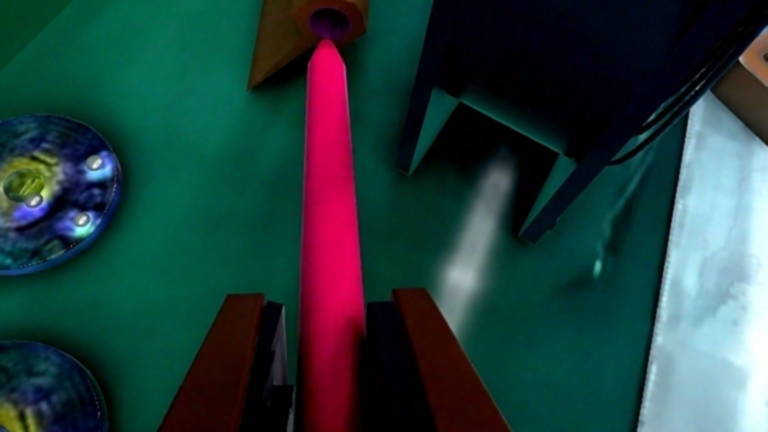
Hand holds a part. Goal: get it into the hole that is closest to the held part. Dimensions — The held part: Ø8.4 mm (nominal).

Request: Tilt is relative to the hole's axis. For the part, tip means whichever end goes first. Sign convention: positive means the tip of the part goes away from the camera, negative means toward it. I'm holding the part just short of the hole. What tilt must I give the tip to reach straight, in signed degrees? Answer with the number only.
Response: -24
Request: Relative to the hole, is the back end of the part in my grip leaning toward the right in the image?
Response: Yes
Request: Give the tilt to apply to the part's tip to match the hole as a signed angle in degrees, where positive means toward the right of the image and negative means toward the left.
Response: +3°
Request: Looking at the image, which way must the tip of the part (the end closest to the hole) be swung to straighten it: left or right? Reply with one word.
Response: right
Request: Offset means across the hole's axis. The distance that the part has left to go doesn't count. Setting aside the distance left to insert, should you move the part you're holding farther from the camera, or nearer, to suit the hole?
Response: Nearer
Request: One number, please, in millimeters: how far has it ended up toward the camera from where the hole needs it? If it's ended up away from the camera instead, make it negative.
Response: -6 mm
